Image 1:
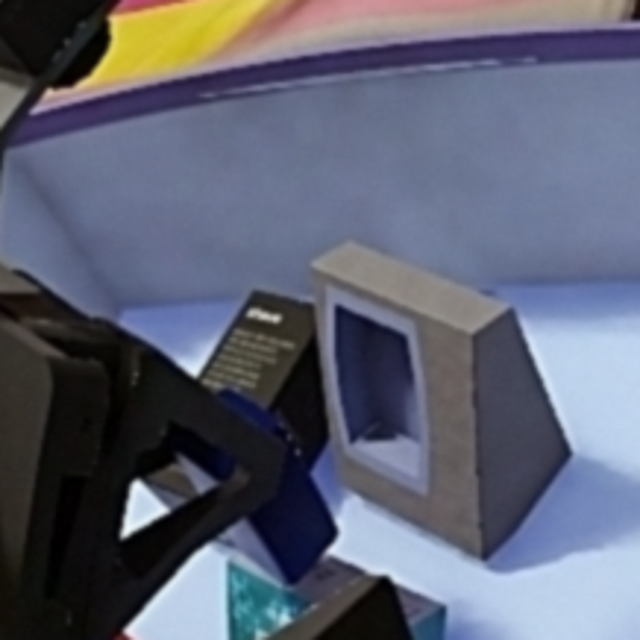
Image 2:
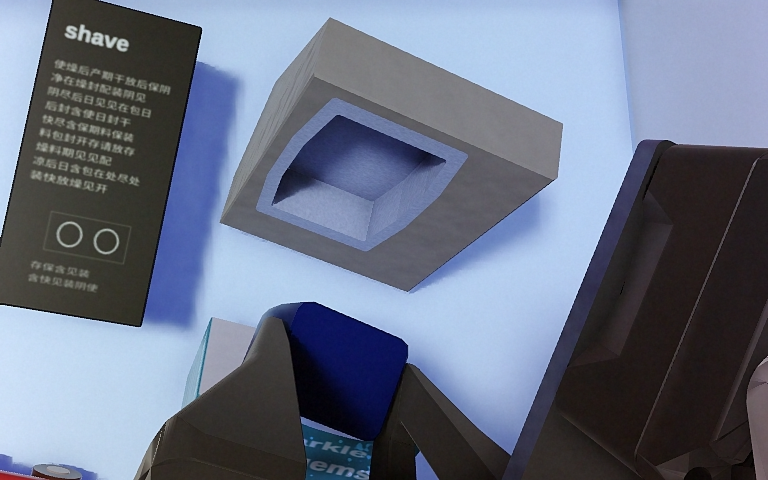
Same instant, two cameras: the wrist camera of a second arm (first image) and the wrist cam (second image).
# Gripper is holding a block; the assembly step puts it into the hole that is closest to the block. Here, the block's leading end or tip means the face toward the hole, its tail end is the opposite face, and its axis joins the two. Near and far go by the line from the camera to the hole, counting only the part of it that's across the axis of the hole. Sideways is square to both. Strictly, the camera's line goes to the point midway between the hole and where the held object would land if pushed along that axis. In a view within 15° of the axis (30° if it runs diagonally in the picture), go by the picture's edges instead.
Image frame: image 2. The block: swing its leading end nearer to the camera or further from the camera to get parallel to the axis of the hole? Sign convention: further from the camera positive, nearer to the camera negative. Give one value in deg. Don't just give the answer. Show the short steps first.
If it were straight, the block would be seen about 68° from end-on
It's seen about 82° from end-on
Its tail end leans 82 - 68 = 14° further from the camera, so its leading end points nearer to the camera
So: 14
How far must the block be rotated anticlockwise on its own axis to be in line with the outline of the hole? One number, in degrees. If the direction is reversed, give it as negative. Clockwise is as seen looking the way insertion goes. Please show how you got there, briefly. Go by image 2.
Across its leading end, its midline runs from [275, 302] to [384, 348]
Matched to the hole, that would run from [276, 302] to [384, 348]
So it's rolled about 2° anticlockwise
So: -2
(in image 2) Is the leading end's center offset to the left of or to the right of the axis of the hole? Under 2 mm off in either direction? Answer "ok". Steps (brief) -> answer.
Leading end at [331, 325], hole at [352, 185]
Gap along the axis ≈ 41.9 mm
Pushed straight in, it lands at [363, 184]
Its miss has a component of 11.2 px to the right
Scale that way ≈ 3.71 px/mm
Offset = 11.2 / 3.71 = 3.0 mm
So: right
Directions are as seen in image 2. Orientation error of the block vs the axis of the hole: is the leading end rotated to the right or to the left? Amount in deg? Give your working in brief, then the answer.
Leading end at [331, 325]
20 mm back along its center line: [301, 403]
If it were straight, that would be at [313, 403]
The difference has a component of 11.8 px to the left
At about 4.22 px/mm, that's 11.8 / 4.22 = 2.8 mm
Its tail end leans asin(2.8 / 20) = 8° that way, so its leading end points to the right
So: 8 degrees right
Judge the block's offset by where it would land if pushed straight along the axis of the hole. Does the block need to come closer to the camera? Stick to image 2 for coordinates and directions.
No.
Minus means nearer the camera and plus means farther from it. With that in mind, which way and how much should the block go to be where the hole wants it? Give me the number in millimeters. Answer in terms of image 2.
+1.6 mm
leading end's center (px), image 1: [285, 460]
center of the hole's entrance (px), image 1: [376, 393]
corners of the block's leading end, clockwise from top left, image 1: [222, 381], [287, 422], [347, 534], [284, 492]
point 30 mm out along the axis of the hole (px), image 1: [309, 442]
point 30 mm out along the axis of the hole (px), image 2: [328, 283]
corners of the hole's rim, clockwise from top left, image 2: [328, 110], [455, 164], [371, 244], [263, 203]
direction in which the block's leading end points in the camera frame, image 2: [0.34, -0.90, 0.25]
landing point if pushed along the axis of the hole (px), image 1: [381, 390]
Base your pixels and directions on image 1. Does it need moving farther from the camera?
Yes.
